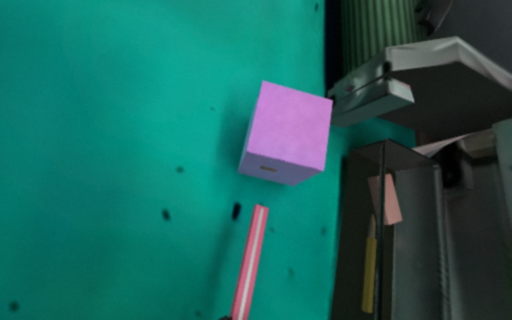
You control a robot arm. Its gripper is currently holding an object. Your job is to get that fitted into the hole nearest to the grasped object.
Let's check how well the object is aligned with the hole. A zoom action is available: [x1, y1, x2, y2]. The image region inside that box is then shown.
[220, 140, 330, 250]
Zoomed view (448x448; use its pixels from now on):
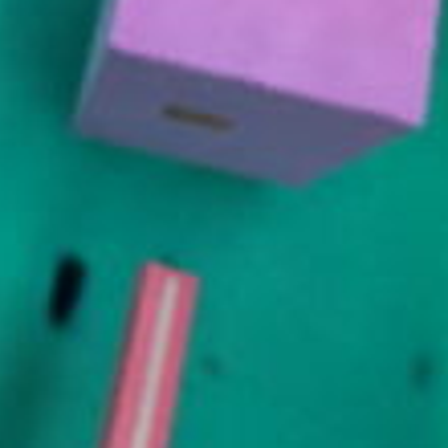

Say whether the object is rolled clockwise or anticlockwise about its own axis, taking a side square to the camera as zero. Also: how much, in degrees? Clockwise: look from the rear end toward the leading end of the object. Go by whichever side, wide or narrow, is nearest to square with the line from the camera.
Hard to tell from this view: probably between 30 degrees clockwise and 4 degrees anticlockwise. A closer look or another angle would help.

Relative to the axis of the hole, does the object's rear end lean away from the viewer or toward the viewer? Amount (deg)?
13 degrees toward

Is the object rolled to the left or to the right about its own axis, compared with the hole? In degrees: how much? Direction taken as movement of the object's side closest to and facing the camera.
Can't tell exactly from this view: somewhere between 9 degrees left and 25 degrees right. A closer look or another angle would help.

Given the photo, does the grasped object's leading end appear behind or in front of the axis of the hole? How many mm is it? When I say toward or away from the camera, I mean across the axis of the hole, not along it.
Can't tell exactly from this view: somewhere between 4.0 mm in front and 9.0 mm behind. A closer look or another angle would help.

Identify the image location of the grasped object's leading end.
(169, 272)

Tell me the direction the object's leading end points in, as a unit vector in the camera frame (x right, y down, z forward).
[0.20, -0.84, 0.51]

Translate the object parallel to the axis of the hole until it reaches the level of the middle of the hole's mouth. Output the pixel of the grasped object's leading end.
(199, 118)

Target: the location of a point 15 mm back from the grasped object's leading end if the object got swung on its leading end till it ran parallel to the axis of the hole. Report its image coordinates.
(152, 355)
